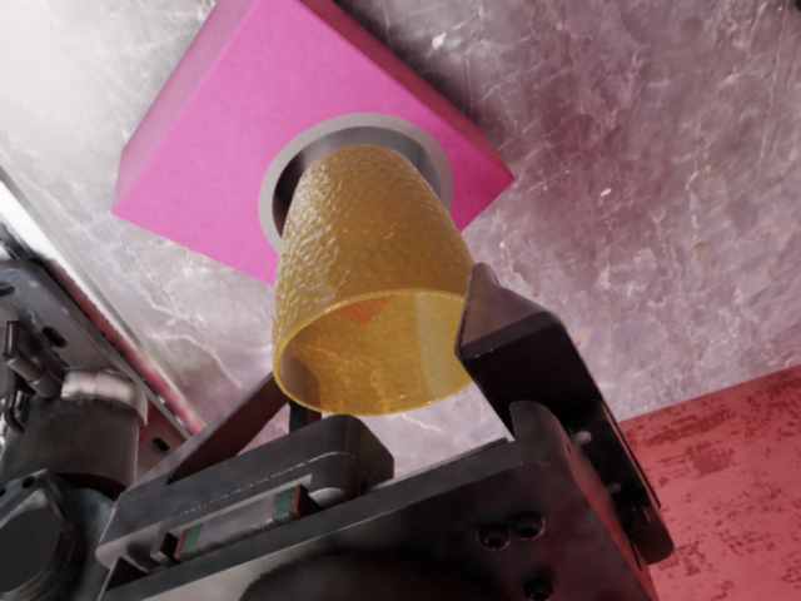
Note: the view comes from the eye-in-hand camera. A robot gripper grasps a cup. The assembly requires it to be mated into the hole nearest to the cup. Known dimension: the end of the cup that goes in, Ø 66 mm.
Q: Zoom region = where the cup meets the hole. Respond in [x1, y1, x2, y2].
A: [140, 0, 550, 410]
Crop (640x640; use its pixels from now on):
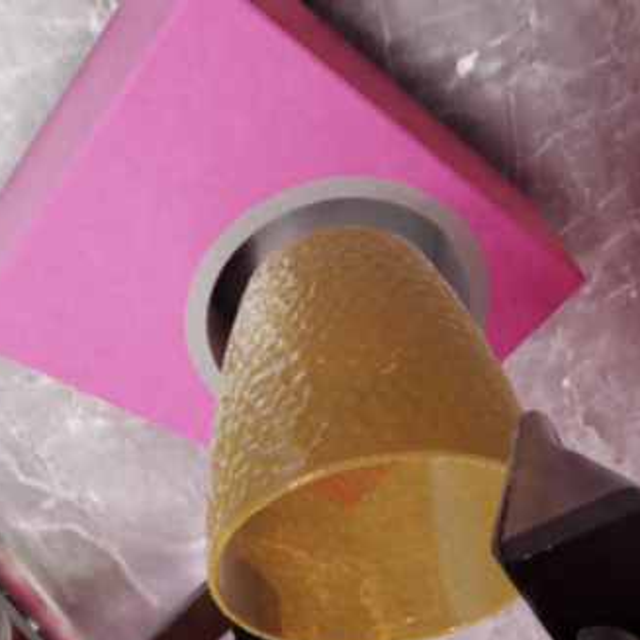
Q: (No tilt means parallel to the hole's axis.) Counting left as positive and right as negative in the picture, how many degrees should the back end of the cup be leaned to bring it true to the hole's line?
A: -6°
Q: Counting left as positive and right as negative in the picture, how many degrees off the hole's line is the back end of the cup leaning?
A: 6°
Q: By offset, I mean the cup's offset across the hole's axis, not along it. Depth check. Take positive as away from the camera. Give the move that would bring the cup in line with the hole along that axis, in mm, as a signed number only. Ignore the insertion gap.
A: +7.9
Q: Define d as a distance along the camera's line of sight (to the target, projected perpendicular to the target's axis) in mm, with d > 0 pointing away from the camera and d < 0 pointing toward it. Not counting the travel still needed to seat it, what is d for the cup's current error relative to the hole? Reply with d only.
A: -7.9
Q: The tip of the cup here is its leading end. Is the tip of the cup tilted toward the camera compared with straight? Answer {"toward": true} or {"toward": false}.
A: {"toward": true}
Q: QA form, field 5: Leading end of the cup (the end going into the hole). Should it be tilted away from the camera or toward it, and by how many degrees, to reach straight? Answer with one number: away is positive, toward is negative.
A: 6°
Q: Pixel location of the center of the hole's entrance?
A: (342, 321)
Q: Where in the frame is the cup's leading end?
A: (342, 303)
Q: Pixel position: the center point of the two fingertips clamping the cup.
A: (390, 514)
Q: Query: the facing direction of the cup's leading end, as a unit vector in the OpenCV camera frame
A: [-0.16, -0.78, 0.60]
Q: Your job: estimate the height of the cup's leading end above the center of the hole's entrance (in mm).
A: 3.6 mm
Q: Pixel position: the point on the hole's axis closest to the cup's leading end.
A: (345, 329)
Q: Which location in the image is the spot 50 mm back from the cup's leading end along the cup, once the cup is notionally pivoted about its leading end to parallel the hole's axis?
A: (386, 431)
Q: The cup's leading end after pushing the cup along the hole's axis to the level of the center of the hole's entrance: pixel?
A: (339, 295)
